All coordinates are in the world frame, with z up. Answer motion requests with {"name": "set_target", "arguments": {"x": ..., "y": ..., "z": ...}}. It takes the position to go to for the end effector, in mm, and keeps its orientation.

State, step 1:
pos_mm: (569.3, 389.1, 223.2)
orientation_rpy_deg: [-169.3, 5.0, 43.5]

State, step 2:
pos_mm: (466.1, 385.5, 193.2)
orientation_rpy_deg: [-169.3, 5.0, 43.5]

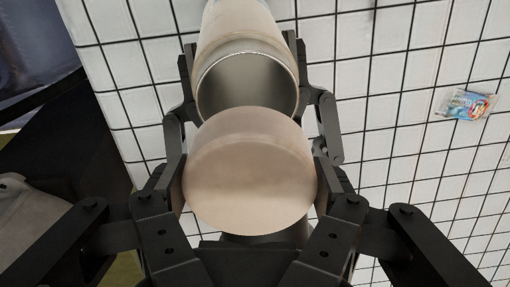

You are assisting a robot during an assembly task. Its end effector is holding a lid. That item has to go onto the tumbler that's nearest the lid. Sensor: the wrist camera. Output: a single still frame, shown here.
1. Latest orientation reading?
[-169.3, 5.0, 43.5]
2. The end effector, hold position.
{"name": "set_target", "arguments": {"x": 466.1, "y": 385.5, "z": 193.2}}
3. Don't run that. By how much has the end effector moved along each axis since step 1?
(-103.2, -3.6, -30.0)
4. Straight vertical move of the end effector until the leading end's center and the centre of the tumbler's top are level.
{"name": "set_target", "arguments": {"x": 466.1, "y": 385.5, "z": 174.3}}
